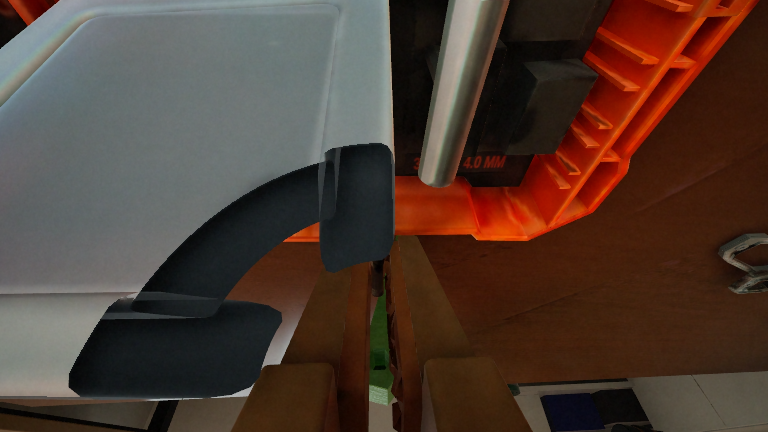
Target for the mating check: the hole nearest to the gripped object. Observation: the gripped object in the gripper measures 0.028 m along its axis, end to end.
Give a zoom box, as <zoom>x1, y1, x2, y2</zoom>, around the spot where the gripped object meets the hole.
<zoom>290, 230, 450, 390</zoom>
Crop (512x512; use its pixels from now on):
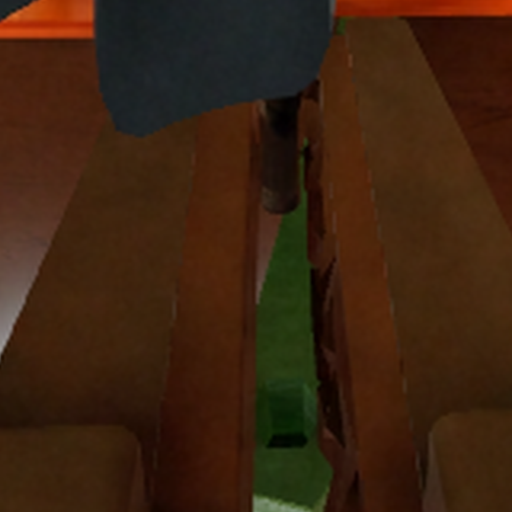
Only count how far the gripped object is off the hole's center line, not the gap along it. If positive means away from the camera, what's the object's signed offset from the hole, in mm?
+8 mm
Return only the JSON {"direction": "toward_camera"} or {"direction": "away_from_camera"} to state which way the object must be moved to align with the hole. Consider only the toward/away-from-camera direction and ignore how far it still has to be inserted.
{"direction": "toward_camera"}
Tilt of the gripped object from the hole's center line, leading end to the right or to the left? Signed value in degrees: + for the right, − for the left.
-2
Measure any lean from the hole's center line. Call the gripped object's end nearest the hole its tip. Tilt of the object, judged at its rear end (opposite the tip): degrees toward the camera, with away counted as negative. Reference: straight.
-24°
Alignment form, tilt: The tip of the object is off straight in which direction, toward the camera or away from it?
The tip is off straight by 24° toward the camera.
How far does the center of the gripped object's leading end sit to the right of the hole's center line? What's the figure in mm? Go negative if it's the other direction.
+1
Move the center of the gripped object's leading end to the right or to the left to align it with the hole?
left
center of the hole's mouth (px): (285, 412)
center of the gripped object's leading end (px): (280, 204)
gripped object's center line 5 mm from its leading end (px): (279, 146)
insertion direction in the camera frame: [0.01, 0.67, 0.75]
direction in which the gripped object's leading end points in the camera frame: [0.01, 0.92, 0.40]
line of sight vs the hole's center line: 15°
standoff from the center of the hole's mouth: 19 mm
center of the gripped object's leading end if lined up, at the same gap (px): (277, 326)
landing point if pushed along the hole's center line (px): (286, 306)
